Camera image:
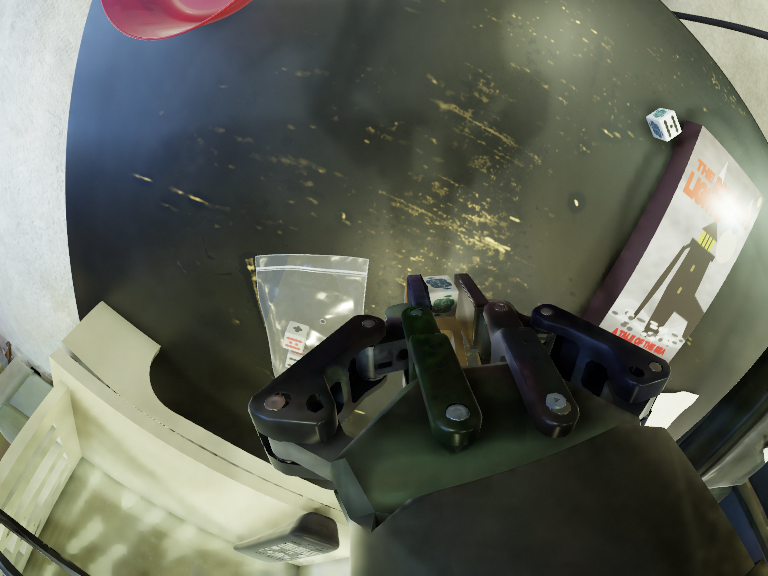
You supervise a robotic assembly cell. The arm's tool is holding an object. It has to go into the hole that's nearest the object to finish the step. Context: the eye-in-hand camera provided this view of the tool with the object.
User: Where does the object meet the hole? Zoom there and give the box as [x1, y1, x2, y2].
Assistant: [380, 250, 510, 380]
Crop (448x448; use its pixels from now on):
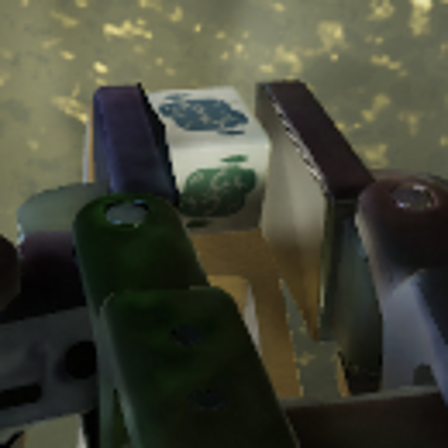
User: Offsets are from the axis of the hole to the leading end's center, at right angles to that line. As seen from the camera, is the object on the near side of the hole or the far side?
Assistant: far
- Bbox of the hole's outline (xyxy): [123, 272, 263, 362]
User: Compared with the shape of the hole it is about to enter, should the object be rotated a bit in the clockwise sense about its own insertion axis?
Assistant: Yes
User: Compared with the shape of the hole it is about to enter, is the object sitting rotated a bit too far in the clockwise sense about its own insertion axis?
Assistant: No
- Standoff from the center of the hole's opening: 17.2 mm
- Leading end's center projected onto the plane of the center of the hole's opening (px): [180, 296]
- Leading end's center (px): [192, 206]
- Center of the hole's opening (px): [190, 316]
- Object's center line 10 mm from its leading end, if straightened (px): [200, 149]
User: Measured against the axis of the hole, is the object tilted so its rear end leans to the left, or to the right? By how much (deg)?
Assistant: 0.2° right
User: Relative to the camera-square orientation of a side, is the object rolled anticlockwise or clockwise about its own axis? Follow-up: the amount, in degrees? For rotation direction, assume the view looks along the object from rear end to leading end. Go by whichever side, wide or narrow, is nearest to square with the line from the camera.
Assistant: 21.8° anticlockwise
